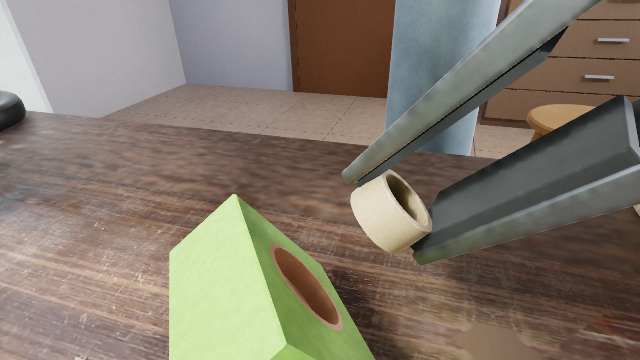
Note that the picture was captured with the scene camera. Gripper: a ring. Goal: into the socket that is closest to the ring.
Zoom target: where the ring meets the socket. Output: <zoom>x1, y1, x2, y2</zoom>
<zoom>230, 110, 470, 350</zoom>
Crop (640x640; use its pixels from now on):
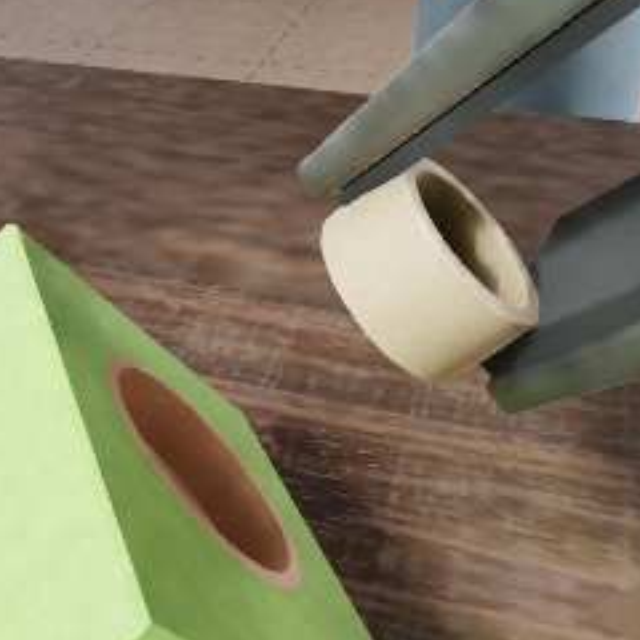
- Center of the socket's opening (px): (204, 464)
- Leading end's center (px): (389, 297)
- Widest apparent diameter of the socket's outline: 261 px
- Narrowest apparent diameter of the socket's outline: 64 px
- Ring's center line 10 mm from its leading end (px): (465, 241)
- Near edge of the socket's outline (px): (177, 488)
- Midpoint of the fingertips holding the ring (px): (462, 218)
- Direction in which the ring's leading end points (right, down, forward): [-0.68, 0.60, 0.43]
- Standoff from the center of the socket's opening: 25.4 mm
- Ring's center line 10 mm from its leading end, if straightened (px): (461, 232)
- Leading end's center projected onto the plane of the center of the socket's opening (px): (207, 460)
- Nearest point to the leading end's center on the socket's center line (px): (390, 297)

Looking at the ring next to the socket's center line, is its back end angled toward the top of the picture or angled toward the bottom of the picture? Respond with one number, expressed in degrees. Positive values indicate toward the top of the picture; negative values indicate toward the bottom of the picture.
-5.4

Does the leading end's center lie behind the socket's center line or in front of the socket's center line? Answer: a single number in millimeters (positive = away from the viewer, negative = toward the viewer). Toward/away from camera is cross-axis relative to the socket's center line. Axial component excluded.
1.6

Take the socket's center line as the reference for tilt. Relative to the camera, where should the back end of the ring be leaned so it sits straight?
Away from the camera
